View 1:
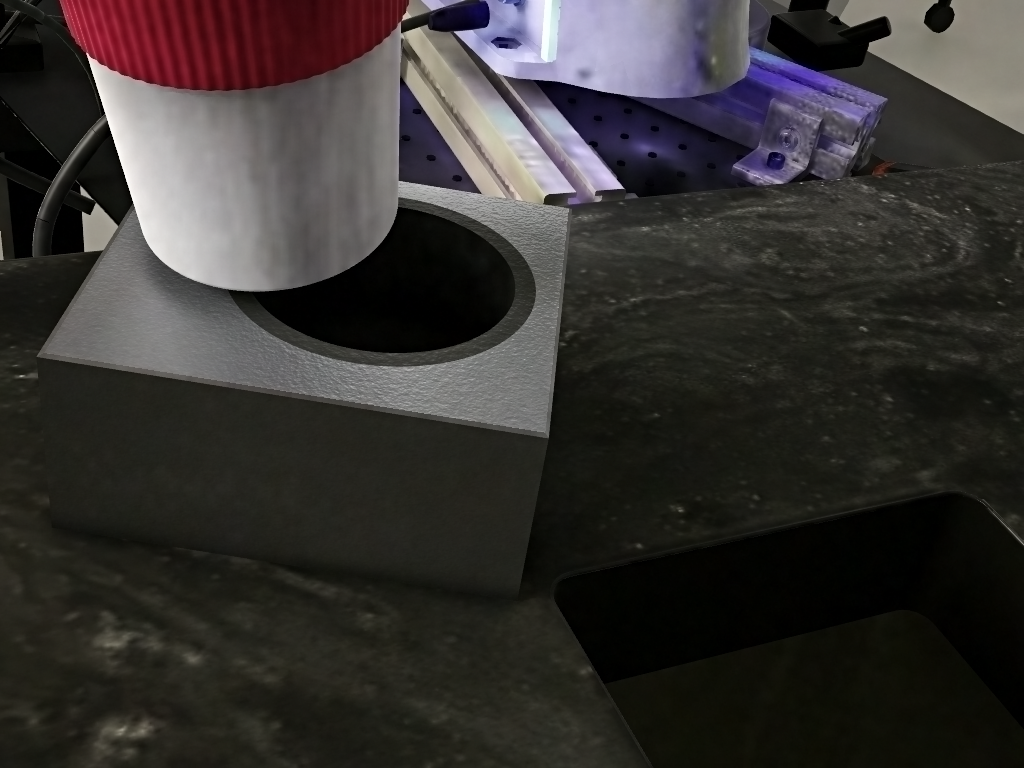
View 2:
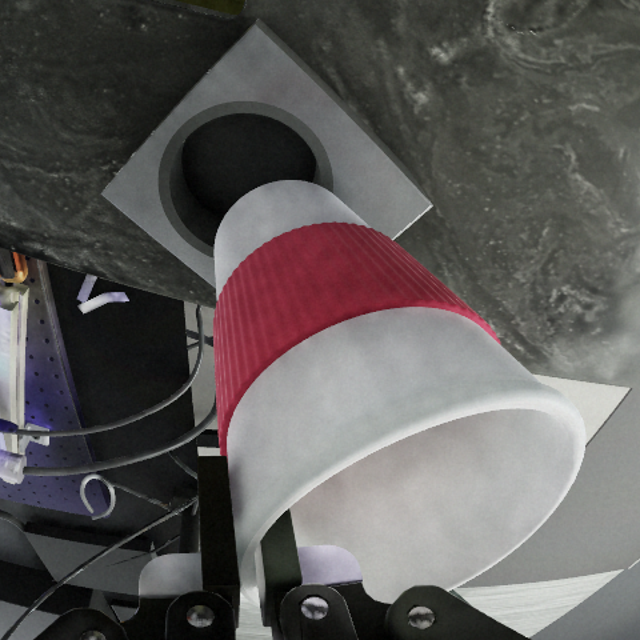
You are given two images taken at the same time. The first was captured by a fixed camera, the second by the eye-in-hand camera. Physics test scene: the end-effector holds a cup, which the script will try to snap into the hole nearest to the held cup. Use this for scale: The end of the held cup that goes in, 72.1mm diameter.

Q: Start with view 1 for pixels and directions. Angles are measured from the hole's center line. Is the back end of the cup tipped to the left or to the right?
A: left

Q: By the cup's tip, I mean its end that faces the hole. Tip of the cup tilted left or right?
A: Right

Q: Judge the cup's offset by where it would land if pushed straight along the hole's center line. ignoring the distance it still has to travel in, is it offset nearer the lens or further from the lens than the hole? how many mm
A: further from the lens, 10 mm

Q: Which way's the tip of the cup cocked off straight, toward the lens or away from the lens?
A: Away

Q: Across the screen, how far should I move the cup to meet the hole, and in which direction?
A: 31 mm to the right
